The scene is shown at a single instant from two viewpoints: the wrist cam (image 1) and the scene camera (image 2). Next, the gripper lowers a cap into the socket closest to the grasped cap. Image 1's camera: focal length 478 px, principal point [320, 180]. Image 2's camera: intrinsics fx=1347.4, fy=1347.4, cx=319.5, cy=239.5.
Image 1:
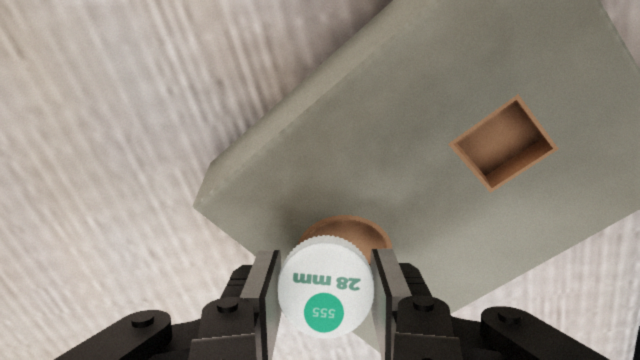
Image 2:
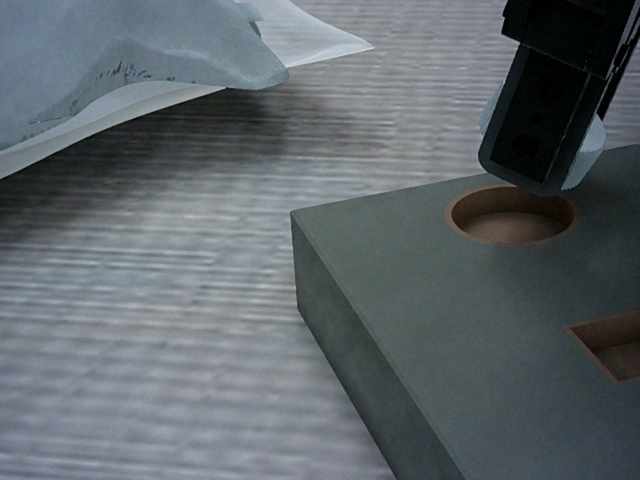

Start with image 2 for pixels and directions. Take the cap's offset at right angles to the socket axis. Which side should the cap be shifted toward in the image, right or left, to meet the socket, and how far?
Left, 4 mm
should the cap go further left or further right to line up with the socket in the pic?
further left
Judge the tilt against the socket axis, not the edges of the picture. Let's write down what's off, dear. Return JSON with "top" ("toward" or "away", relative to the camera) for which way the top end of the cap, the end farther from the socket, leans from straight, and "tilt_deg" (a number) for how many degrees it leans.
{"top": "toward", "tilt_deg": 10.5}
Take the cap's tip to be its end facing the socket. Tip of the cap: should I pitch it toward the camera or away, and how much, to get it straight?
Toward, 10.5°
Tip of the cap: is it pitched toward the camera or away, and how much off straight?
Away, 10.5°
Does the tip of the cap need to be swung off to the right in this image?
Yes.
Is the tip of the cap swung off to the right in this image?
No.
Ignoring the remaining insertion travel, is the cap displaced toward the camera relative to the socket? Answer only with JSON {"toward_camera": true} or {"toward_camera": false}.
{"toward_camera": false}
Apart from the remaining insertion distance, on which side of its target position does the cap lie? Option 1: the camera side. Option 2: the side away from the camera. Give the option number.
2
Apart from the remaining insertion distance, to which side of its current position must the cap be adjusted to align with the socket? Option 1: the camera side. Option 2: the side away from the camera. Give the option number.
1
